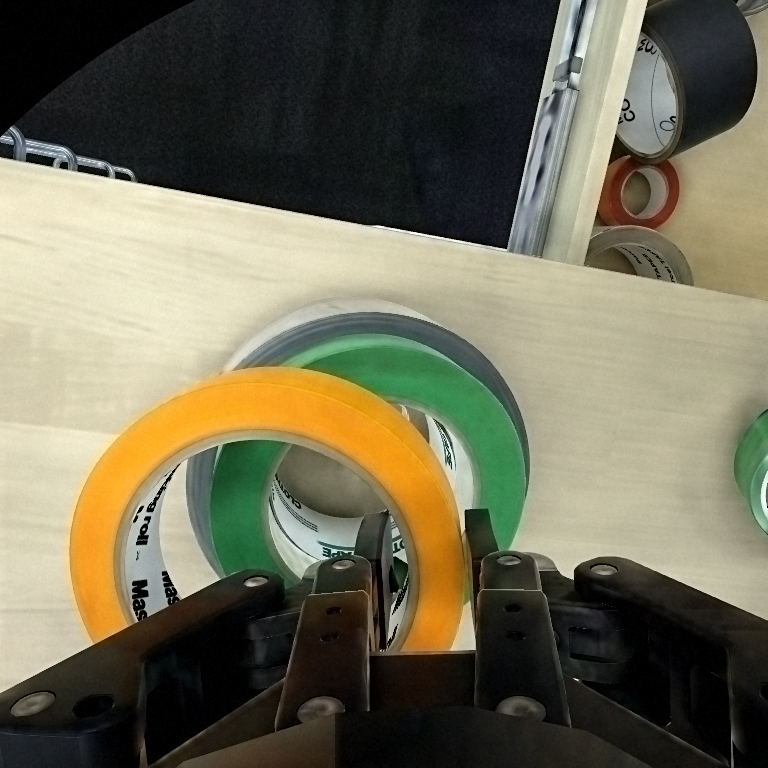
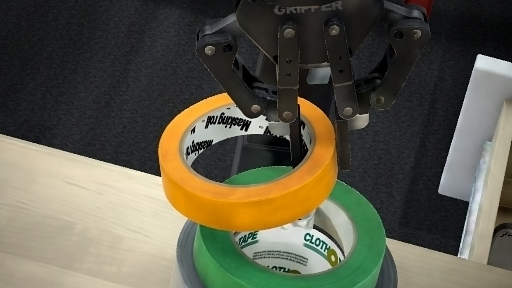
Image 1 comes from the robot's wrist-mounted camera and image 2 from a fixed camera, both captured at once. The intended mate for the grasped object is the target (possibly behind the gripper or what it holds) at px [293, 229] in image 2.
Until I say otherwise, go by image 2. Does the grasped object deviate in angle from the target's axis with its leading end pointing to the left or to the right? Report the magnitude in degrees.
right, 13°
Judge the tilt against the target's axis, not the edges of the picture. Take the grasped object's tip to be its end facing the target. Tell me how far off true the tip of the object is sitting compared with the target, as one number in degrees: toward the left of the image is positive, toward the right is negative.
-13°
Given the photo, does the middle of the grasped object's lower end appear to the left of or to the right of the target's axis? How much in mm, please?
left, 32.9 mm
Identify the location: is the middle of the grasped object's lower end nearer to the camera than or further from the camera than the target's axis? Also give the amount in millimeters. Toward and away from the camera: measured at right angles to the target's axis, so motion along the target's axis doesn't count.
further, 3.8 mm
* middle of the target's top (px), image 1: (373, 506)
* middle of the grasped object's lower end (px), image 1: (283, 540)
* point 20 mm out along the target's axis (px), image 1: (382, 532)
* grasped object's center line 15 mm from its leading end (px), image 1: (272, 564)
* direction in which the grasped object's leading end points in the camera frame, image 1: [0.06, -0.21, 0.98]
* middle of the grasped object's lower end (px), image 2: (250, 173)
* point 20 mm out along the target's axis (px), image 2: (298, 206)
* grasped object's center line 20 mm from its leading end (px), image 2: (247, 148)
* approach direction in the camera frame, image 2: [-0.15, 0.74, 0.65]
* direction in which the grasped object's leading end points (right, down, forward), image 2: [0.08, 0.78, 0.62]
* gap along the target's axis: 33.8 mm
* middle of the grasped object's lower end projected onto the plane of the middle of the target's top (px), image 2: (241, 214)
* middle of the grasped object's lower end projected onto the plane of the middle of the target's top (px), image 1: (282, 494)
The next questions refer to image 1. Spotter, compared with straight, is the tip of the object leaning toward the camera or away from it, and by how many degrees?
Away from the camera, 4°
